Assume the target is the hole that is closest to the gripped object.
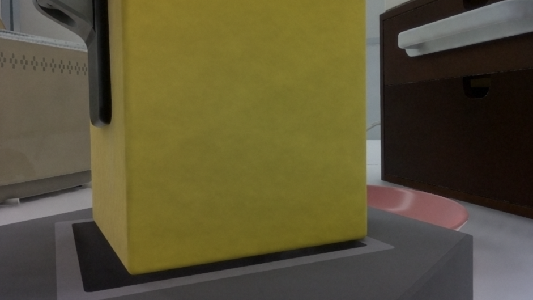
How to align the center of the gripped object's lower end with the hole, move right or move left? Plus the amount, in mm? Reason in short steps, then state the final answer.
Lower end at (217, 228), hole at (202, 233)
Gap along the axis ≈ 0.6 mm
Pushed straight in, it lands at (217, 230)
Its miss has a component of 15.1 px right
Scale that way ≈ 3.6 px/mm
Offset = 15.1 / 3.6 = 4.2 mm
Answer: left, 4.2 mm
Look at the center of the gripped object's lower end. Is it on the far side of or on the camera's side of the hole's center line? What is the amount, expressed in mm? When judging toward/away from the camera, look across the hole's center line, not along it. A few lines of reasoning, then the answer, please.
Lower end at (217, 228), hole at (202, 233)
Gap along the axis ≈ 0.6 mm
Pushed straight in, it lands at (217, 230)
Its miss has a component of 1.5 px away from the camera
Scale that way ≈ 0.88 px/mm
Offset = 1.5 / 0.88 = 1.7 mm
Answer: far side, 1.7 mm
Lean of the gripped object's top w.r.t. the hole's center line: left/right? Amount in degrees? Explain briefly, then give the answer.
Lower end at (217, 228)
50 mm back along its center line: (214, 50)
If it were straight, that would be at (212, 50)
The difference has a component of 2.0 px right
At about 3.63 px/mm, that's 2.0 / 3.63 = 0.6 mm
Its top leans asin(0.6 / 50) = 1° that way, so its lower end points left
Answer: right, 1°
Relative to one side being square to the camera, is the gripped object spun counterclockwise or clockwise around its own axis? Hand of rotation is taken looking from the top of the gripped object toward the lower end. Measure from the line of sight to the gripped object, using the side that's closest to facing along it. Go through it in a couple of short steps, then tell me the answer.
Across its lower end, its midline runs from (106, 242) to (307, 217)
Square to the camera, that would run from (108, 233) to (321, 224)
So it's rolled about 21° counterclockwise
Answer: counterclockwise
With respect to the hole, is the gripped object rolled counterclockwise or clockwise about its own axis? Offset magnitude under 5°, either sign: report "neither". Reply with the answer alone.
neither
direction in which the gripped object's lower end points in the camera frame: [0.01, 1.00, 0.04]
